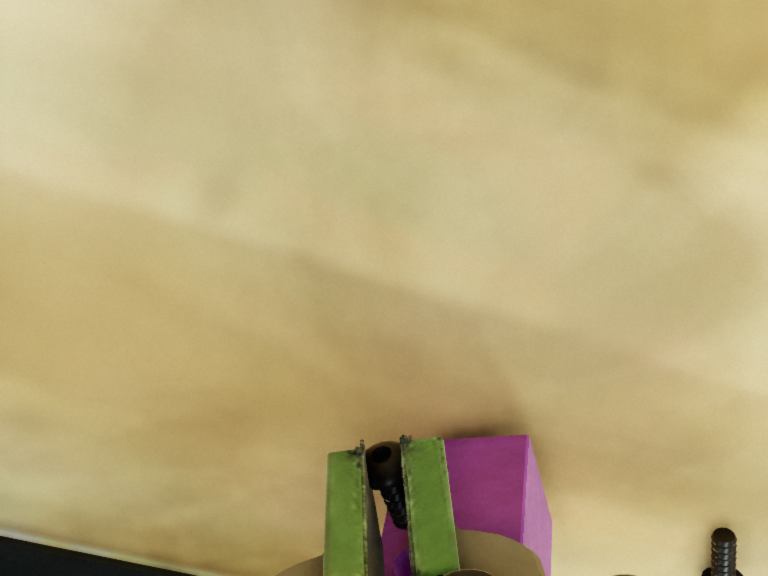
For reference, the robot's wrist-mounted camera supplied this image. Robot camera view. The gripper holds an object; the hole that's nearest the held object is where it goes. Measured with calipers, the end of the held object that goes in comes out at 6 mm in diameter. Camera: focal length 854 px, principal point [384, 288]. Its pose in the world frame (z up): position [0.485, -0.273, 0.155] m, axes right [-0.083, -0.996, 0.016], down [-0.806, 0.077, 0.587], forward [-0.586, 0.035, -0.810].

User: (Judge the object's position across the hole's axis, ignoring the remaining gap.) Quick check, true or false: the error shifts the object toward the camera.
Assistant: False

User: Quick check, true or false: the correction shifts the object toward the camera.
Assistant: True

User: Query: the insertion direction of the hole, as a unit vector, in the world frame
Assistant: [-0.98, -0.20, 0.00]

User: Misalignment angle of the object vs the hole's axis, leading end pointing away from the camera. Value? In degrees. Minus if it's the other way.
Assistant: 1

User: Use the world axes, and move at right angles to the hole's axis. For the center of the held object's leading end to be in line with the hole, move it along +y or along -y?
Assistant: +y

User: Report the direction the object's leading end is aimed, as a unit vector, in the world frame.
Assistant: [-0.98, -0.19, -0.01]

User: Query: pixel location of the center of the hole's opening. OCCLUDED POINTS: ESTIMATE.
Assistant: [411, 564]

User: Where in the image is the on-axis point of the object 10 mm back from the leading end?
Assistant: [395, 487]

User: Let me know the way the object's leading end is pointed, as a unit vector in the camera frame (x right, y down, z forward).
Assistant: [0.27, 0.77, 0.58]

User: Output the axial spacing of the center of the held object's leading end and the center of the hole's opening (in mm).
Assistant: 6.0

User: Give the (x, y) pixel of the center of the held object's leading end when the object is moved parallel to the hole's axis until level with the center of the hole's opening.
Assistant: [416, 538]

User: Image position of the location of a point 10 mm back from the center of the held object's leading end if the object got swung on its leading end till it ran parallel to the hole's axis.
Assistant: [394, 486]
